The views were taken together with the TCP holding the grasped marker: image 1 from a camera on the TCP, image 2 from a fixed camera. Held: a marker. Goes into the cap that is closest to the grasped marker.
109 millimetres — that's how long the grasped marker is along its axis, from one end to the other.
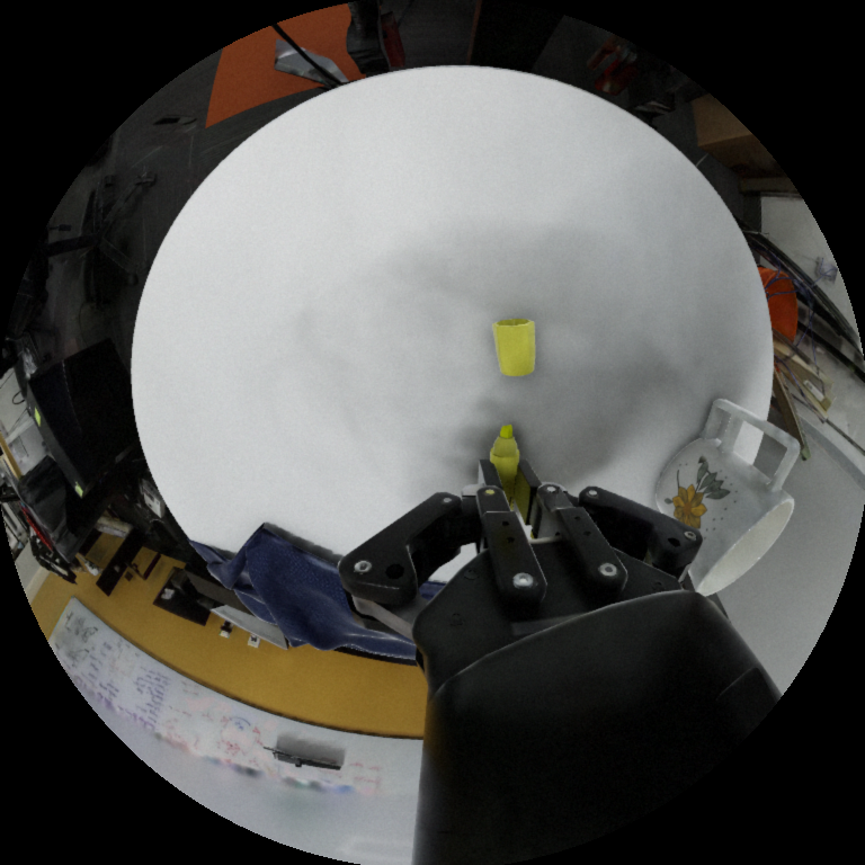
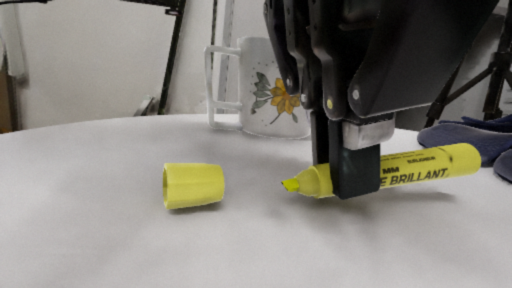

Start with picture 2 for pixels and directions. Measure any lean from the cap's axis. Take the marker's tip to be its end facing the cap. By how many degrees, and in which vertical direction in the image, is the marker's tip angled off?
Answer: 4° down

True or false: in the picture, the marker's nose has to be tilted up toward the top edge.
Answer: True

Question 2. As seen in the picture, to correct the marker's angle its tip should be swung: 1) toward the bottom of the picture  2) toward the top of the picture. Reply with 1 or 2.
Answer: 2

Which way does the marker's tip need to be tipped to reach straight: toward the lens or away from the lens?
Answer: Toward the lens, by 11°.

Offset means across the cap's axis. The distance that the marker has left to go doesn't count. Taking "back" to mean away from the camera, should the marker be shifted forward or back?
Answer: back

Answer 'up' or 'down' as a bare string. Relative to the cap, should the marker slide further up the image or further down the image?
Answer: up

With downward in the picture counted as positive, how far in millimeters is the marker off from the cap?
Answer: +3 mm
